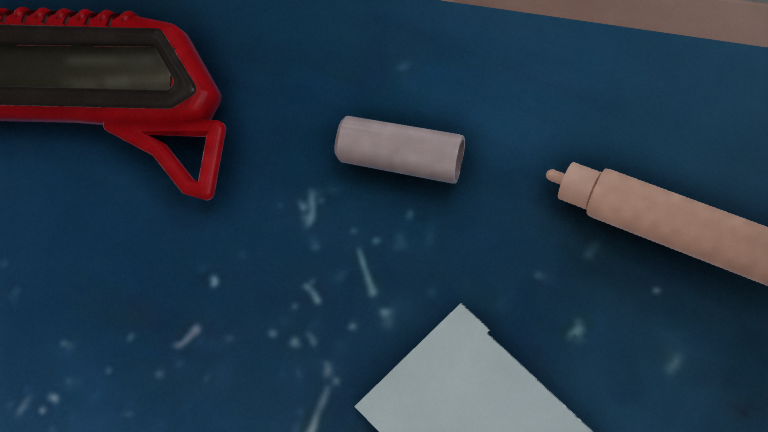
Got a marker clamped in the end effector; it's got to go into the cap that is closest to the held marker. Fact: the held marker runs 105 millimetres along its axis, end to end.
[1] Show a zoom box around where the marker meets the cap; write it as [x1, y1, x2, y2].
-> [420, 0, 720, 300]
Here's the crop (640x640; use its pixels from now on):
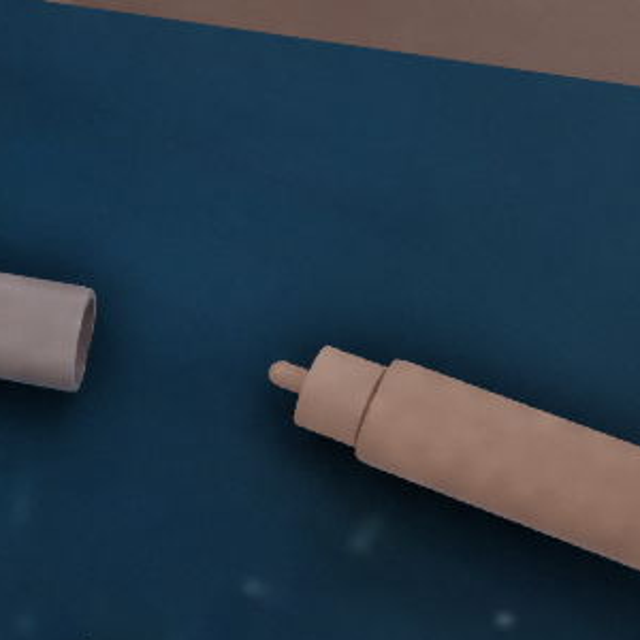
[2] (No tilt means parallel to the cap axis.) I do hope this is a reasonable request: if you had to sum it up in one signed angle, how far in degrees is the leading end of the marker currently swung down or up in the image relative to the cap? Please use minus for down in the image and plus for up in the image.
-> +11°
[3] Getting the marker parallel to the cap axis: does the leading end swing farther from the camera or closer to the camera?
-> closer
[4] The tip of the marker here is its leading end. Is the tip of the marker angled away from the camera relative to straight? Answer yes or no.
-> yes
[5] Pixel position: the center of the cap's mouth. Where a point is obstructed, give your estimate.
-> (84, 340)
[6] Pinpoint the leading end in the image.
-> (269, 369)
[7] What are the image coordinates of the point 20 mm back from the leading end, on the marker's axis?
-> (449, 437)
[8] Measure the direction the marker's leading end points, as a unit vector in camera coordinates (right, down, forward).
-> [-0.85, -0.37, 0.37]
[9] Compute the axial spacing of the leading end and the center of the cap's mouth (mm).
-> 20.1
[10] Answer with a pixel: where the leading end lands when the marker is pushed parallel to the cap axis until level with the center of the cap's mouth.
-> (87, 336)
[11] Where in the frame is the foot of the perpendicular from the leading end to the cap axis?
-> (268, 373)
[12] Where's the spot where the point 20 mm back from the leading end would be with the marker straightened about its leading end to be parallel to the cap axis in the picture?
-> (460, 403)
